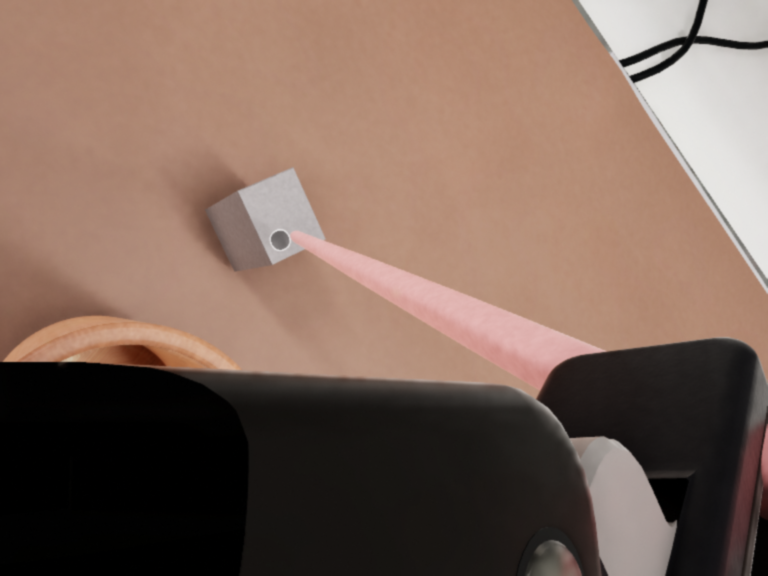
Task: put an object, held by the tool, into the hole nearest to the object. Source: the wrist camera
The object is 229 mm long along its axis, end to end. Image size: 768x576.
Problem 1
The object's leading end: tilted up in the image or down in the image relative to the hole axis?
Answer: Up
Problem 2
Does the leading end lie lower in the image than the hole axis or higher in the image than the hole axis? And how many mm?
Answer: Higher, 0.2 mm
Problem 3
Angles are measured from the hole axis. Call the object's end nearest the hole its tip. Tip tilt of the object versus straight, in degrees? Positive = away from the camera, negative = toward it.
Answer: +9.1°
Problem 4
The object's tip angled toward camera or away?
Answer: away
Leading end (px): (294, 235)
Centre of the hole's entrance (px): (280, 240)
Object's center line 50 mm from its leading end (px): (330, 253)
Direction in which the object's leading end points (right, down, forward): [-0.32, -0.17, 0.93]
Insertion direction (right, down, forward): [-0.43, 0.02, 0.90]
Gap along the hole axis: 17.2 mm
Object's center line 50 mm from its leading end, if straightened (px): (348, 220)
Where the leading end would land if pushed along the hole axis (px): (280, 239)
